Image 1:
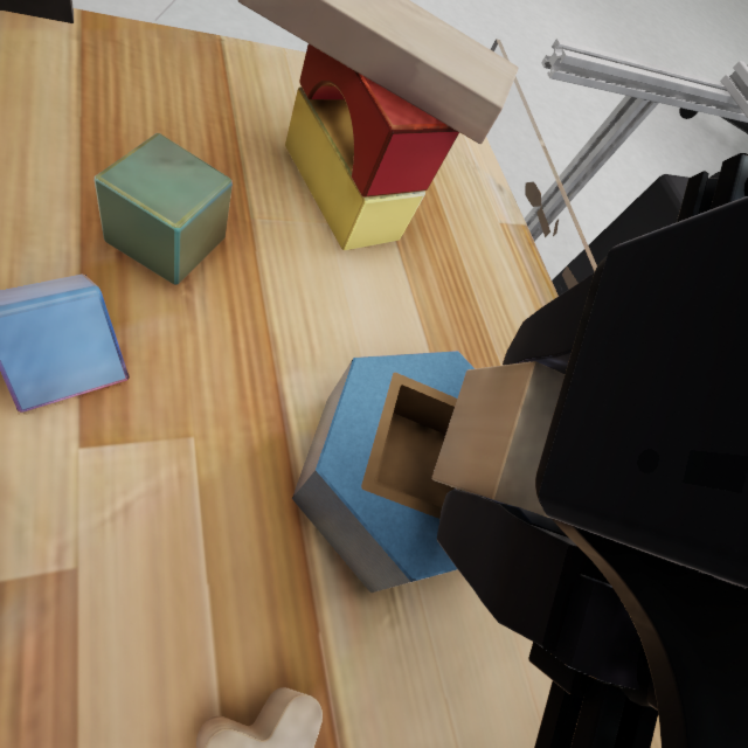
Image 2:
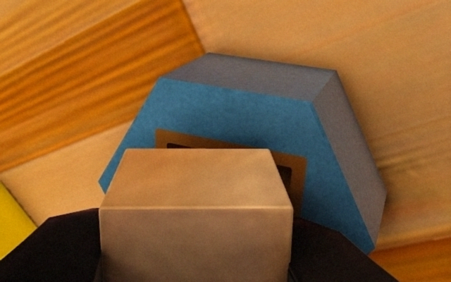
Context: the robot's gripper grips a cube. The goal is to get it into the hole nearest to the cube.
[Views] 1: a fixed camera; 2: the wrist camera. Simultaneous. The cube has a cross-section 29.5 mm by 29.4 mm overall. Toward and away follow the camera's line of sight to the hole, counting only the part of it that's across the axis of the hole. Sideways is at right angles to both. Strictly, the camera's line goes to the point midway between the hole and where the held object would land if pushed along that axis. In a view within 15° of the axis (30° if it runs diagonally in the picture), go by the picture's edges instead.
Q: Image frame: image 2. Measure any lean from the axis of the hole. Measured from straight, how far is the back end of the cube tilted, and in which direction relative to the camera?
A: 18°, toward the camera
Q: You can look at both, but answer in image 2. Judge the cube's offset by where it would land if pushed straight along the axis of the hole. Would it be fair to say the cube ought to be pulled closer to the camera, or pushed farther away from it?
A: pushed
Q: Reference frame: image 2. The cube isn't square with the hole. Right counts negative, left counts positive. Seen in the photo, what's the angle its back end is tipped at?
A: -16°
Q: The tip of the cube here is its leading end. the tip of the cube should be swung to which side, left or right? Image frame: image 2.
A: right
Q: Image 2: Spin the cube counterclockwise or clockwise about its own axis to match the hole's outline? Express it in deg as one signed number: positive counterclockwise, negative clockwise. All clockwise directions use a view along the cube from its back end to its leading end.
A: -3
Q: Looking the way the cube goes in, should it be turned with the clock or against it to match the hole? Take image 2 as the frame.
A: With it
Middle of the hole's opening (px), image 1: (438, 450)
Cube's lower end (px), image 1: (496, 442)
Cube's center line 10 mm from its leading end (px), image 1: (518, 445)
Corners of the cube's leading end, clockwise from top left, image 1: (465, 369), (557, 408), (527, 513), (430, 479)
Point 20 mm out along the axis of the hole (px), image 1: (473, 424)
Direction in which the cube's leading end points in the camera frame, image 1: [-0.30, 0.05, 0.95]
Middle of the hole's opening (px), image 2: (223, 213)
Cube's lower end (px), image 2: (197, 213)
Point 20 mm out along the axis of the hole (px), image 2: (189, 256)
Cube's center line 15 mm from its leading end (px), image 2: (197, 248)
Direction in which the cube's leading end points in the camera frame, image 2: [-0.04, -0.29, 0.96]
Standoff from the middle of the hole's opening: 16.8 mm
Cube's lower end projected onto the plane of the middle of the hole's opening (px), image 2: (226, 181)
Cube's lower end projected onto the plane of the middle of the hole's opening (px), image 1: (465, 461)
